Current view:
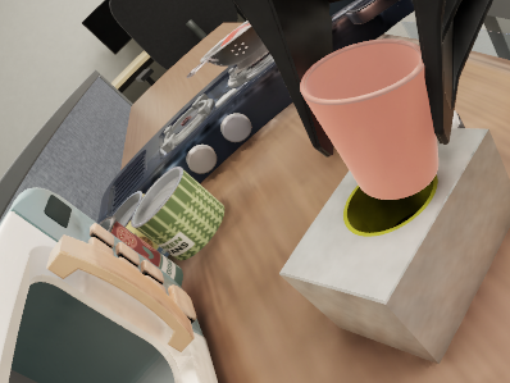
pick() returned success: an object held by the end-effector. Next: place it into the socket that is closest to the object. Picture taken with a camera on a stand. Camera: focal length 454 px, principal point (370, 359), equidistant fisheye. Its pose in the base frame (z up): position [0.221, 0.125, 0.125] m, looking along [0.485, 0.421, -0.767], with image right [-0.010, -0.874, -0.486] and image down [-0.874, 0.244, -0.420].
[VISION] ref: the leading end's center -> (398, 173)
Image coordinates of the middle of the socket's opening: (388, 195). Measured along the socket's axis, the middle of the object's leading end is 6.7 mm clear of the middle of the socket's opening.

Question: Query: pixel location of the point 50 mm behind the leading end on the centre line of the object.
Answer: (363, 69)
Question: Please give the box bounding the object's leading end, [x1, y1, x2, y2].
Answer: [360, 148, 438, 202]
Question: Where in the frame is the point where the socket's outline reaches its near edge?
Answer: (405, 221)
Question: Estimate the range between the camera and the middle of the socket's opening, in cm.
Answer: 19.2 cm
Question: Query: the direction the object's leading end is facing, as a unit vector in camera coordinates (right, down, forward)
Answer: [0.27, 0.41, 0.87]
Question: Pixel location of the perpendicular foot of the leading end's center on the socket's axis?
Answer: (381, 184)
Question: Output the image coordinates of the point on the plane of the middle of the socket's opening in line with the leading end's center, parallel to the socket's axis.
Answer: (406, 184)
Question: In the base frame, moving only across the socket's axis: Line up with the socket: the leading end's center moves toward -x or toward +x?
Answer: -x
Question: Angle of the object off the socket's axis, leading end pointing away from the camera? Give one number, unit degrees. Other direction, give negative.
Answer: 7
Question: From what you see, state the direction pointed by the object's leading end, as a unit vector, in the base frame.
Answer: [0.06, 0.23, -0.97]
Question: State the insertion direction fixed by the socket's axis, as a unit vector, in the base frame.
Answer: [0.00, 0.00, -1.00]
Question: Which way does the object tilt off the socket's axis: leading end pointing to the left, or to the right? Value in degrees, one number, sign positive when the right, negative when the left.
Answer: -11
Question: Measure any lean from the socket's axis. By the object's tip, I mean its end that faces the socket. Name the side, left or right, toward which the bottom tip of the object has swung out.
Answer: left
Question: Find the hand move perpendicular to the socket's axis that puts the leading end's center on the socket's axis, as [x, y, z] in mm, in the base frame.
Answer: [-2.3, 8.2, 0.0]
